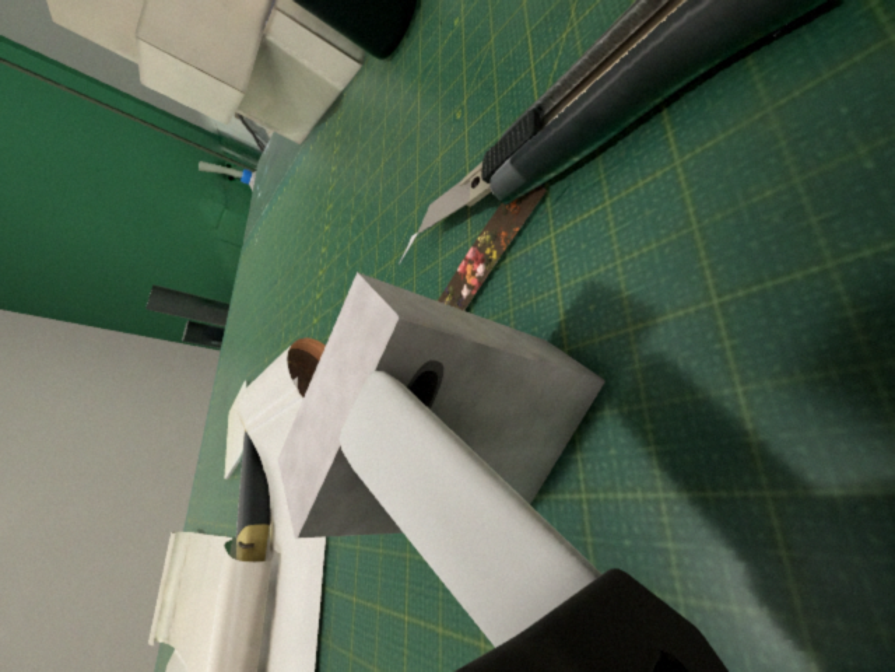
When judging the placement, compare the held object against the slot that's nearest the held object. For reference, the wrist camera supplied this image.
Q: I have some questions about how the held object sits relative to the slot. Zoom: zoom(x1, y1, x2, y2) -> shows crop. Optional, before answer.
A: zoom(190, 152, 710, 672)
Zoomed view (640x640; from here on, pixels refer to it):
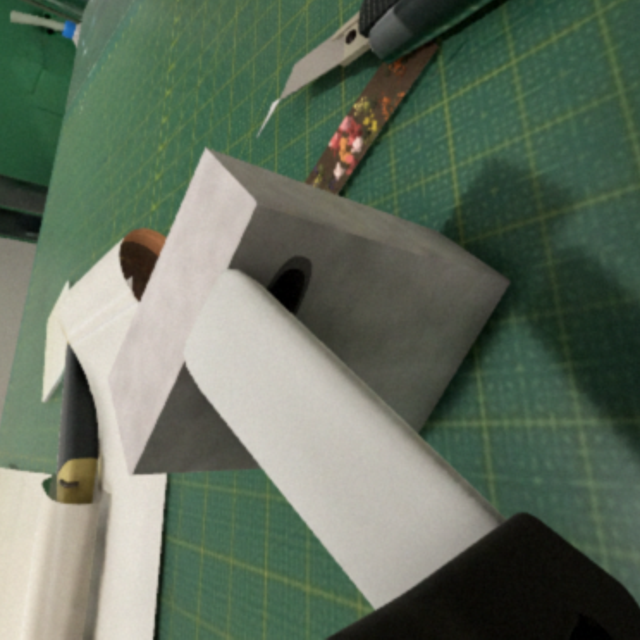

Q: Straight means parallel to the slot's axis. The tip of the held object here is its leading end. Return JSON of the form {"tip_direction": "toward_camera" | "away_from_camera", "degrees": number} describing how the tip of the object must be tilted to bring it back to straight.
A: {"tip_direction": "away_from_camera", "degrees": 20}

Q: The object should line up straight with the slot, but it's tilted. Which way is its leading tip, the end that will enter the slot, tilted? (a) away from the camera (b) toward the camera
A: b

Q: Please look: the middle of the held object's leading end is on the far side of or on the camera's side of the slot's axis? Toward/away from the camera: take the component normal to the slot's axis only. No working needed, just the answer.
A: camera's side

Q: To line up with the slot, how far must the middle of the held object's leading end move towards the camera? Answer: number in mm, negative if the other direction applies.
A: -13.3

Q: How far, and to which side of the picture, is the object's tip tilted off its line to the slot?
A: 11° to the left

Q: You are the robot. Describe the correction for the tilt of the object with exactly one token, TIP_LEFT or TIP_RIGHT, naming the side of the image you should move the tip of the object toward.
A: TIP_RIGHT
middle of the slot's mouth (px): (270, 325)
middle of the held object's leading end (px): (202, 309)
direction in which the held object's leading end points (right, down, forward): [-0.68, -0.55, 0.48]
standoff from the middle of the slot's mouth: 0.8 mm
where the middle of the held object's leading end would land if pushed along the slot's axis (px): (201, 307)
